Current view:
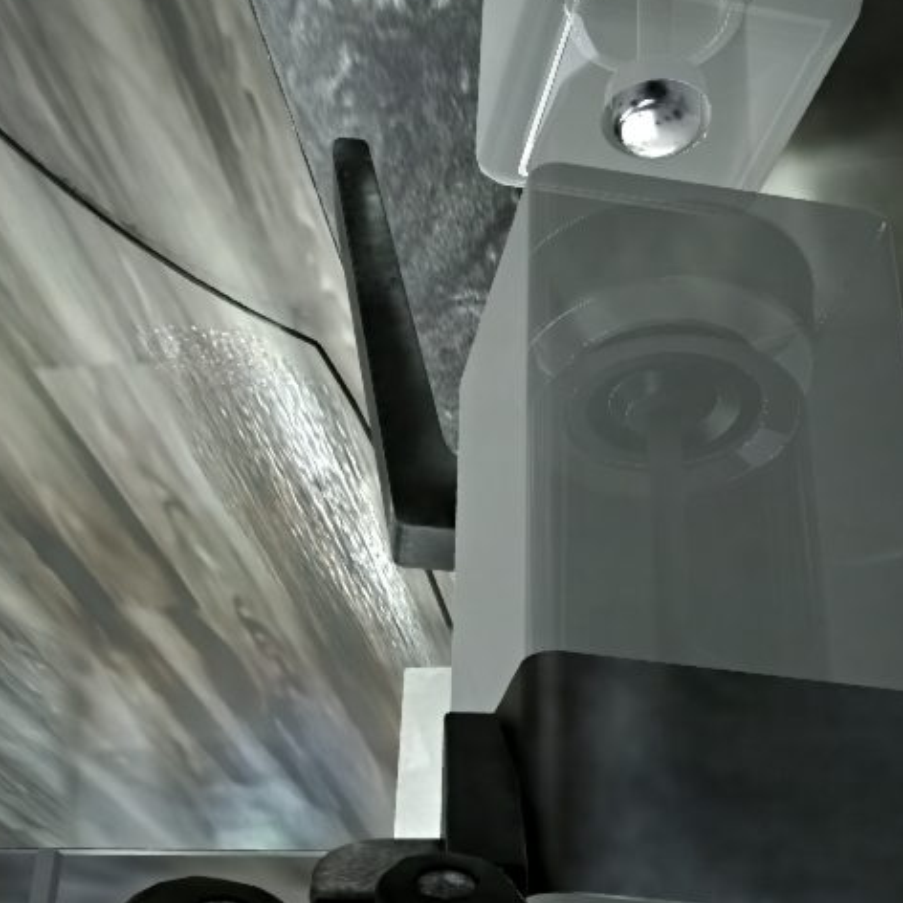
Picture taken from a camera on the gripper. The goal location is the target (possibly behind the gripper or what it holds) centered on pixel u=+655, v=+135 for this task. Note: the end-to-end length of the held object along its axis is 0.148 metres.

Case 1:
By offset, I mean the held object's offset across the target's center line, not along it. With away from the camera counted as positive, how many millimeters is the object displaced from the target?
-4.5 mm
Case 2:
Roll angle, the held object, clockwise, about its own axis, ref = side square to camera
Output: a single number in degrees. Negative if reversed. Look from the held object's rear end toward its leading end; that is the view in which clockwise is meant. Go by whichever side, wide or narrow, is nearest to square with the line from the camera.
+19.9
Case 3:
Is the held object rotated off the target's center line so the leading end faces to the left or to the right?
Left
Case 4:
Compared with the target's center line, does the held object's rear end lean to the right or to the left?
Right
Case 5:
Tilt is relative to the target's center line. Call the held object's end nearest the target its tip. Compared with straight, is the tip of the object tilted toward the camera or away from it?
The tip is tilted 3.8° away from the camera.
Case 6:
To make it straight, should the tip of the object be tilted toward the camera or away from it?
The tip should be tilted 3.8° toward the camera.
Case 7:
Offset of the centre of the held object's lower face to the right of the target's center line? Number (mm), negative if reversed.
+0.2
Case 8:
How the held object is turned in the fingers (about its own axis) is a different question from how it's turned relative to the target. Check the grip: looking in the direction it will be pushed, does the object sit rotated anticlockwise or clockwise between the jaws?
It sits rotated clockwise between the jaws.
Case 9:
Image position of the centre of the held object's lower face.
[658, 307]
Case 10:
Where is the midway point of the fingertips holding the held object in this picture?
[706, 789]
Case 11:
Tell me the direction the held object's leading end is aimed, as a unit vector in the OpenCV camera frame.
[0.05, -0.89, 0.45]
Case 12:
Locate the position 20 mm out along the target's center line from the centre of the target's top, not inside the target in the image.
[656, 244]
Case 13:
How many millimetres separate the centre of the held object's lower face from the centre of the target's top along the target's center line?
34.2 mm
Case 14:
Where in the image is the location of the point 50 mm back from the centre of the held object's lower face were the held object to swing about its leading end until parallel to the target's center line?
[661, 639]
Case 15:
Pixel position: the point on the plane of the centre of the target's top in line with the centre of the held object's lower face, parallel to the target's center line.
[656, 113]
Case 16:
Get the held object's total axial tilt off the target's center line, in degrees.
4.1 degrees
